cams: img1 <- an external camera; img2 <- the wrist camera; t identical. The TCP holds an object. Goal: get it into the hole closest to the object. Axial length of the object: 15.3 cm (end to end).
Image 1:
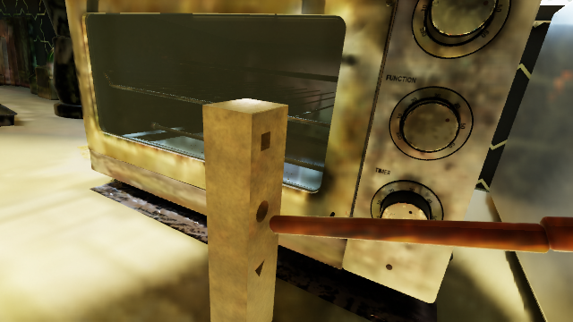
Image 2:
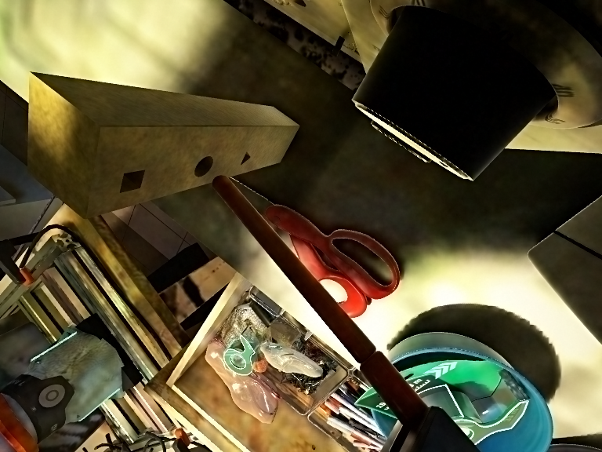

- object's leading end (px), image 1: (272, 223)
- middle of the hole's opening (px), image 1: (262, 211)
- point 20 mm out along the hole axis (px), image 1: (296, 223)
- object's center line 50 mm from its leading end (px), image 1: (372, 228)
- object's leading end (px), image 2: (218, 180)
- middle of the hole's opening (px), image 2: (204, 166)
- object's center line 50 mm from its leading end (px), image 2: (279, 252)
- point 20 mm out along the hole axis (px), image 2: (235, 190)
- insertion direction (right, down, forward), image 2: [-0.80, -0.60, 0.09]
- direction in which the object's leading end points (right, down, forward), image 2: [-0.63, -0.69, 0.36]
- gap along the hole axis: 8.3 mm
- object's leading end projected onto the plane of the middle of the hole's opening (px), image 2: (205, 170)
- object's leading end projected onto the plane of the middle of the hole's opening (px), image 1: (259, 218)
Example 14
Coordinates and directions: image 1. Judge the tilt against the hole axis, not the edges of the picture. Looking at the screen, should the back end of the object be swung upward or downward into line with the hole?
downward
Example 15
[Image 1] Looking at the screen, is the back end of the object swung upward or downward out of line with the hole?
upward
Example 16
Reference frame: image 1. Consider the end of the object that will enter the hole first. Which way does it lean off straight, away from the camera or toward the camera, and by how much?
Away from the camera, 12°
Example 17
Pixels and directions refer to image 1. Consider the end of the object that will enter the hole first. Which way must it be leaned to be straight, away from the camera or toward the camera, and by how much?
Toward the camera, 12°
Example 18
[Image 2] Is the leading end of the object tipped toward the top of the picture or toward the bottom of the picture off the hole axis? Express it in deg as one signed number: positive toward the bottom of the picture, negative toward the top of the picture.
-10
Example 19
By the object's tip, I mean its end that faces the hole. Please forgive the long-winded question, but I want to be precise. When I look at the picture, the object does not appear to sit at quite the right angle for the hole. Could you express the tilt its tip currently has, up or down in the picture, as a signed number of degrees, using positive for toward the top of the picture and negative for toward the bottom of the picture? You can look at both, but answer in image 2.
+10°
